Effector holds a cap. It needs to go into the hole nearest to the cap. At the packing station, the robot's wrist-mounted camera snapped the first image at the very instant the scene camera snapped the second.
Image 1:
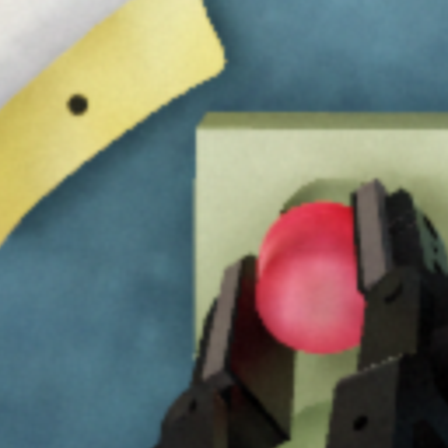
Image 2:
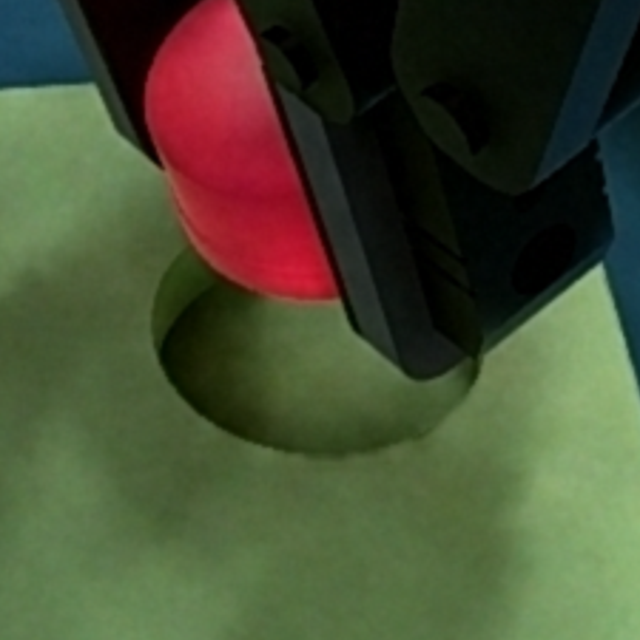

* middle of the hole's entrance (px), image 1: [336, 238]
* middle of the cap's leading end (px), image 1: [323, 257]
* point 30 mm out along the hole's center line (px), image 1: [335, 291]
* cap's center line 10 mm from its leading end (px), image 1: [322, 285]
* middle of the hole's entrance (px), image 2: [316, 320]
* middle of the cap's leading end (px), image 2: [340, 171]
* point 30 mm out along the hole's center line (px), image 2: [318, 99]
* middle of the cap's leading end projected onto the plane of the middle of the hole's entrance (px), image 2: [337, 294]
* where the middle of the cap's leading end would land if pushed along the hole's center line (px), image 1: [324, 229]

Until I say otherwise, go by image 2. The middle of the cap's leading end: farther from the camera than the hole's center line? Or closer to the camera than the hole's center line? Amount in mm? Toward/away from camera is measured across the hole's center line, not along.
3.4 mm farther

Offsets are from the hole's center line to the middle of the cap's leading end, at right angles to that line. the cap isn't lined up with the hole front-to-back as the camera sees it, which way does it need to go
forward, toward the camera

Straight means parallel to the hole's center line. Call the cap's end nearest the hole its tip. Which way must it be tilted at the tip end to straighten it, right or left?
left

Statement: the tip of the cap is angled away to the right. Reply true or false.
true

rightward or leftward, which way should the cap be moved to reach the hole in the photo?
leftward

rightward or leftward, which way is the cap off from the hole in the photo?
rightward

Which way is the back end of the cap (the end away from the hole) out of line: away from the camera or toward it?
Toward it
